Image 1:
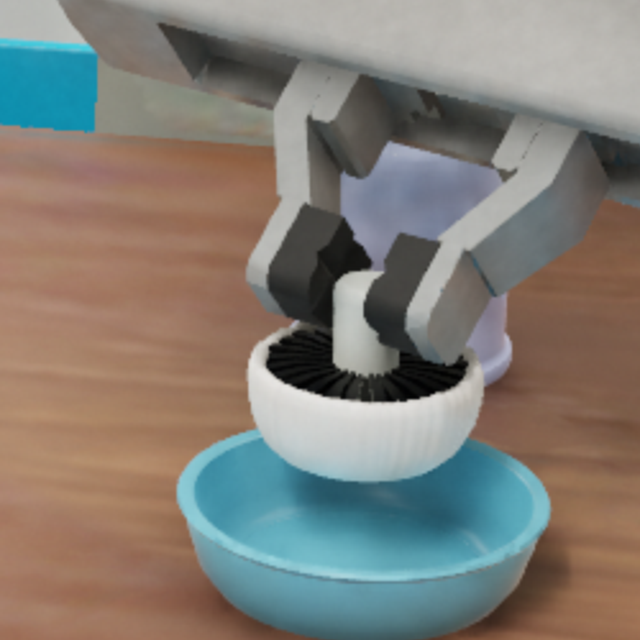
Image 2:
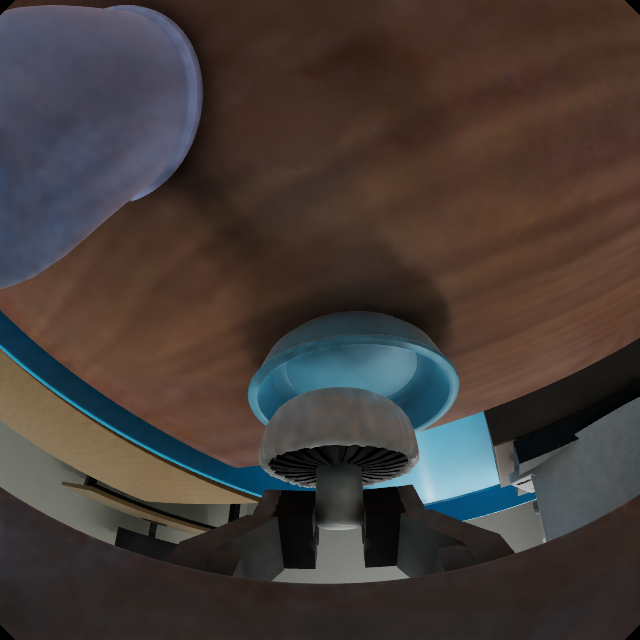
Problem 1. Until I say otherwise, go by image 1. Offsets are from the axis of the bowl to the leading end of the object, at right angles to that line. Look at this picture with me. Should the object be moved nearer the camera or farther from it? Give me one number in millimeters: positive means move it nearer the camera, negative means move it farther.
+8.9 mm
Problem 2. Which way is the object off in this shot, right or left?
It's off to the left.
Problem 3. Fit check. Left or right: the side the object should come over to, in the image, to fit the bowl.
Right
